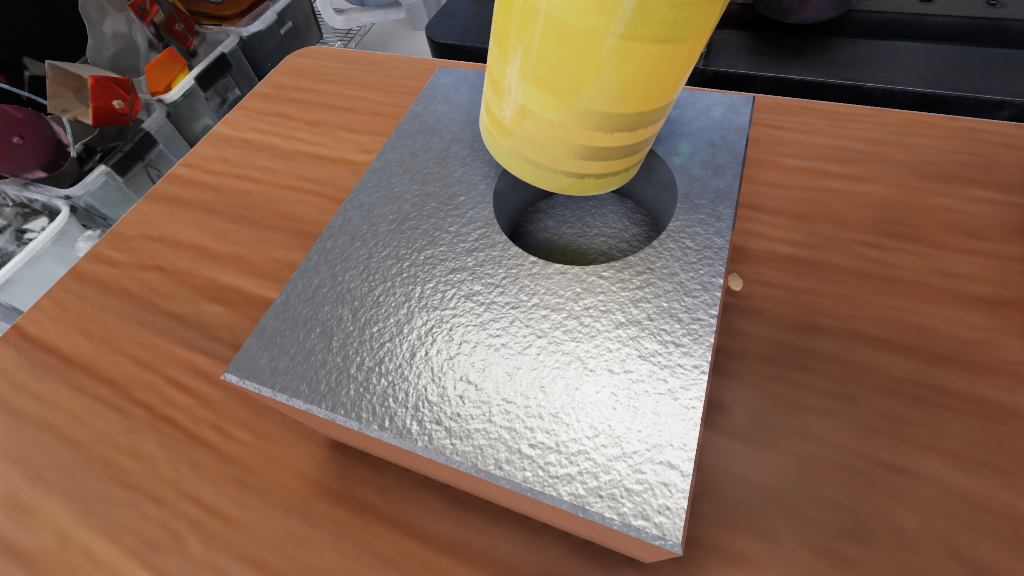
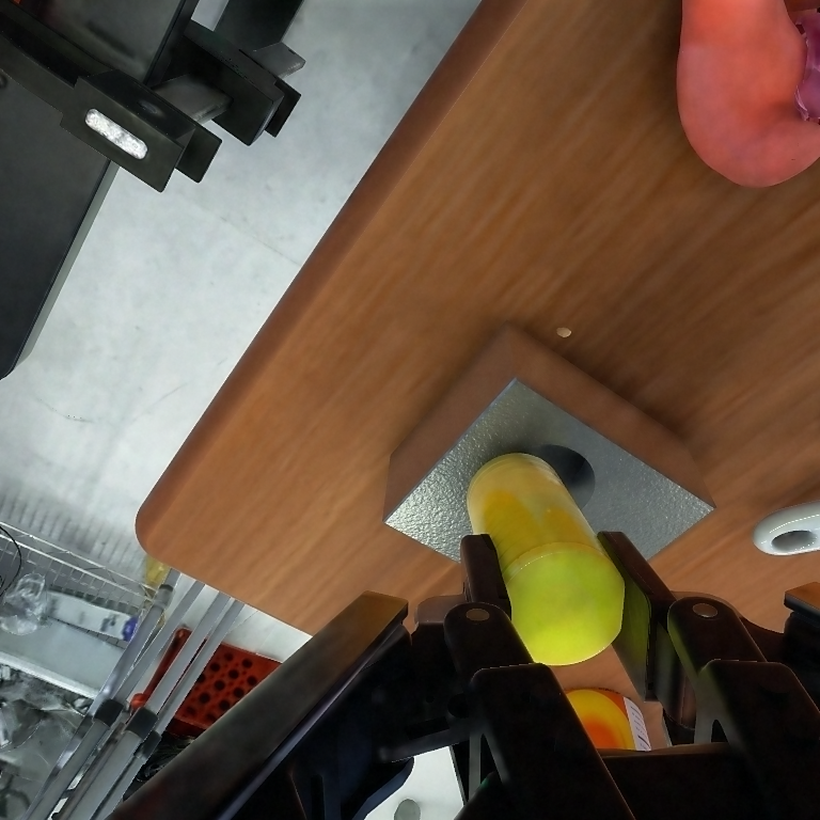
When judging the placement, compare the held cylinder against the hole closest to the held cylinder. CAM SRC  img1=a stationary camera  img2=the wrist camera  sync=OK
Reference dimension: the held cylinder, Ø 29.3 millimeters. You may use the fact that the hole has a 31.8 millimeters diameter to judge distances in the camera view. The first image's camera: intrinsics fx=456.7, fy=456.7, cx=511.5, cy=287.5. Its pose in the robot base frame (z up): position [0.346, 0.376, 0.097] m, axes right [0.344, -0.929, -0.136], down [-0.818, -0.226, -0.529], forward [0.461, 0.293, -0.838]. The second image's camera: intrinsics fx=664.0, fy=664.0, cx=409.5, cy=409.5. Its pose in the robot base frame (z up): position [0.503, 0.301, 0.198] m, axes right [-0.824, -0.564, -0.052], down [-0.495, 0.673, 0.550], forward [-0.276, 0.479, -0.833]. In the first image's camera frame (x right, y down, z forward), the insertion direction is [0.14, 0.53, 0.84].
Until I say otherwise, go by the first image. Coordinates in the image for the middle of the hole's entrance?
(582, 191)
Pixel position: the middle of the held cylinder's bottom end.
(561, 135)
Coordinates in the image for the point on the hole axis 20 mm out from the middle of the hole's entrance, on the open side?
(581, 88)
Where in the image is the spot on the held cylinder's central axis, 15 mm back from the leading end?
(587, 54)
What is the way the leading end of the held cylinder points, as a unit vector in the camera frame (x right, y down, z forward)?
[-0.17, 0.52, 0.83]
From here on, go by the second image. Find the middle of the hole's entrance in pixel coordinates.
(542, 485)
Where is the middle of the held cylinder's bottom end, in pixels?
(514, 497)
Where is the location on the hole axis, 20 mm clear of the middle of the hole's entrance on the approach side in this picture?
(550, 531)
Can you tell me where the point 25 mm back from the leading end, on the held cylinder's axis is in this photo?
(530, 535)
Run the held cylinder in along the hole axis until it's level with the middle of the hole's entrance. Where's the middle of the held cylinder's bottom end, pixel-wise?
(513, 486)
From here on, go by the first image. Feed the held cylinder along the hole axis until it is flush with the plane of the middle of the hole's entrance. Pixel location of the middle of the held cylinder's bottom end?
(562, 158)
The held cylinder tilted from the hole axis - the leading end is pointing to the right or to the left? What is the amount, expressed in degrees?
18 degrees left
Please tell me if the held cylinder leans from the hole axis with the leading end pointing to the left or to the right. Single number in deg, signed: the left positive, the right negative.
18
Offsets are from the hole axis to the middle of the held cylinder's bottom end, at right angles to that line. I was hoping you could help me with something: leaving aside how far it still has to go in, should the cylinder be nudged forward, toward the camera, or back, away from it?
forward
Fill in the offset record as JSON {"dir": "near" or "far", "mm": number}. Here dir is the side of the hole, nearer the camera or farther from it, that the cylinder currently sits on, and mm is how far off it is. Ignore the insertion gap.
{"dir": "far", "mm": 8.6}
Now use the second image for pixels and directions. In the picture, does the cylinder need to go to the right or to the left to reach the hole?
It needs to go to the right.
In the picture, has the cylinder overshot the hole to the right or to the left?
It has overshot to the left.
